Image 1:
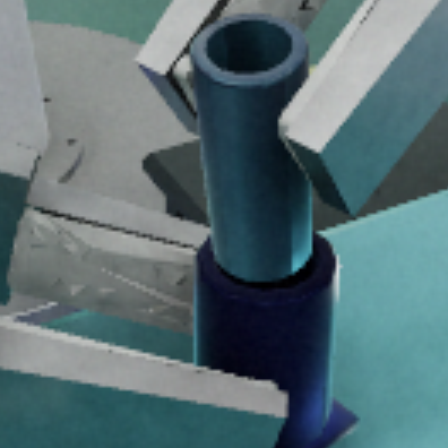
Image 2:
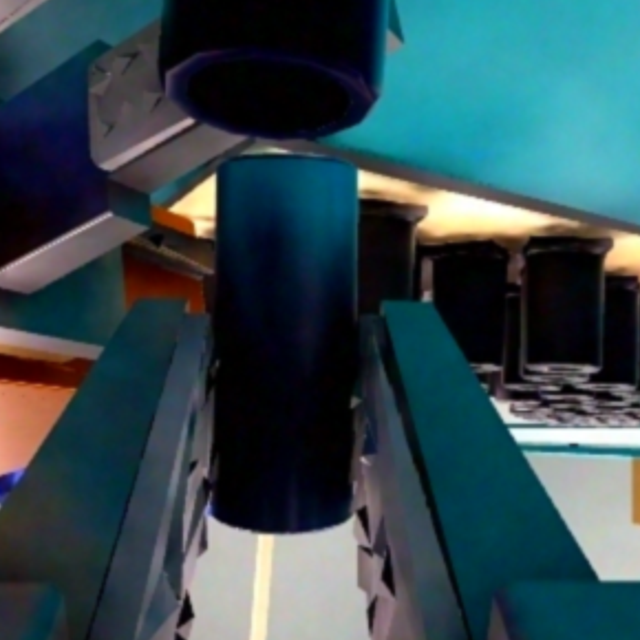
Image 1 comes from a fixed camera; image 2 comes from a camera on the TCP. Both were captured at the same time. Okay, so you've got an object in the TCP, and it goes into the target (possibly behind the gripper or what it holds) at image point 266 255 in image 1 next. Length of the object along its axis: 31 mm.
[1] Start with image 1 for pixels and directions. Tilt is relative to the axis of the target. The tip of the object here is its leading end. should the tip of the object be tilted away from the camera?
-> no
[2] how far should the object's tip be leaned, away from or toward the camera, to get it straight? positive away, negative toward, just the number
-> -10°
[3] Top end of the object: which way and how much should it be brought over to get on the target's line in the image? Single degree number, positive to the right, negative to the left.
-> 3°
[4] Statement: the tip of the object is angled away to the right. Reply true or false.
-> true
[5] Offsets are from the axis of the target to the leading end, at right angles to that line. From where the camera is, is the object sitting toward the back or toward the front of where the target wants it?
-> front
